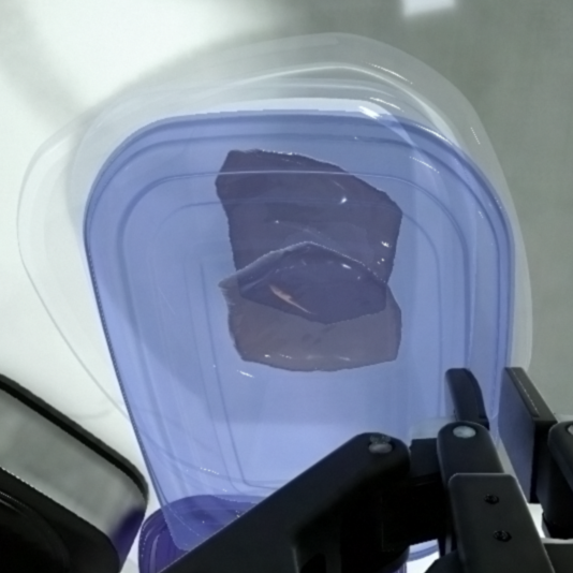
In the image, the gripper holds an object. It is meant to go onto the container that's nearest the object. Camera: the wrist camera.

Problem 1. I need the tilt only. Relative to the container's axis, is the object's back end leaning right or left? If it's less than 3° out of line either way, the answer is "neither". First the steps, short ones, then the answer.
Leading end at (306, 385)
10 mm back along its center line: (300, 406)
If it were straight, that would be at (302, 407)
The difference has a component of 2.2 px left
At about 3.38 px/mm, that's 2.2 / 3.38 = 0.7 mm
Its back end leans asin(0.7 / 10) = 4° that way, so its leading end points right
Final answer: left

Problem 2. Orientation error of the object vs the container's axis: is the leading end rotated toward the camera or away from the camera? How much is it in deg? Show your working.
If it were straight, the object would be seen about 40° from end-on
It's seen about 39° from end-on
Its back end leans 40 - 39 = 1° toward the camera, so its leading end points away from the camera
Final answer: away, 1°

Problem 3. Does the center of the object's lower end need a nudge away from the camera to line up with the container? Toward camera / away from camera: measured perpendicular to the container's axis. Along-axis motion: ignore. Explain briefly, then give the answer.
Leading end at (306, 385), container at (286, 345)
Gap along the axis ≈ 8.4 mm
Pushed straight on, it lands at (309, 368)
Its miss has a component of 17.6 px away from the camera
Scale that way ≈ 2.48 px/mm
Offset = 17.6 / 2.48 = 7.1 mm
Final answer: no

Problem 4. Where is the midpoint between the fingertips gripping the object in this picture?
(483, 398)

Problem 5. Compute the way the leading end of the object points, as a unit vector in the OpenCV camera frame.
[0.08, -0.51, 0.86]

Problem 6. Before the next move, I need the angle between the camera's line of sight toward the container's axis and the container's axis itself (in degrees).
37°

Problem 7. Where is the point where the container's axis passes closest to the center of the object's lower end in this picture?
(282, 362)
